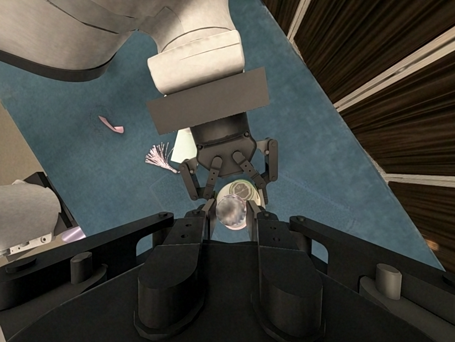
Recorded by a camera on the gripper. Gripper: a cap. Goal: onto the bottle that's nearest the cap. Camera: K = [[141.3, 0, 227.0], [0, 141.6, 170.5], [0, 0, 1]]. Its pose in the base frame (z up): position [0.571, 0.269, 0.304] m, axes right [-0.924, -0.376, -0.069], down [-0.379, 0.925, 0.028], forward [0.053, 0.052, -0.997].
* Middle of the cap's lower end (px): (231, 208)
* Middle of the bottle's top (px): (234, 216)
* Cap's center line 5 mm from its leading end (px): (231, 210)
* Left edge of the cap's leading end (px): (216, 207)
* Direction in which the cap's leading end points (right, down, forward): [0.03, -0.03, 1.00]
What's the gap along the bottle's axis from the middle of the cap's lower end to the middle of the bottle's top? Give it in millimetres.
Hard to tell at this size: roughly 3 to 18 mm. A closer look would settle it.
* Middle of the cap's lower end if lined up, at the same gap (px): (234, 218)
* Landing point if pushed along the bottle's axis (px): (231, 207)
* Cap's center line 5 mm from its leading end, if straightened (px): (231, 210)
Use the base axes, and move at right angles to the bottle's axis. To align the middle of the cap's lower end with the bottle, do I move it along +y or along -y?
+y
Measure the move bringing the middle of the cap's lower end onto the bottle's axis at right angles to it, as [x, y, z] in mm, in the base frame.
[-6.4, 7.6, 0.0]
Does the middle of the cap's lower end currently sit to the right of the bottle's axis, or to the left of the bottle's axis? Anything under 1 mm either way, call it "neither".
Left
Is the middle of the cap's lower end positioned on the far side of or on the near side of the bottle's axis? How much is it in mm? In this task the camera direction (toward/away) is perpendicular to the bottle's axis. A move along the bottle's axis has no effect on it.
Near side, 9.1 mm
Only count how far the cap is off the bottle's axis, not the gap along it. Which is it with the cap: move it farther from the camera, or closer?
Move it farther from the camera, 9.1 mm.
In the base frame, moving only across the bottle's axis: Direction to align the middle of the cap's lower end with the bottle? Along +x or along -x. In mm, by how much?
-x, 6.4 mm
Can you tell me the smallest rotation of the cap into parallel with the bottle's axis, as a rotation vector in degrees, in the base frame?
[-1, 2, 0]
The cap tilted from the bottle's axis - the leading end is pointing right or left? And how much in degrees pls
Left, 2.1 degrees
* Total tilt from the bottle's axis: 2.1 degrees
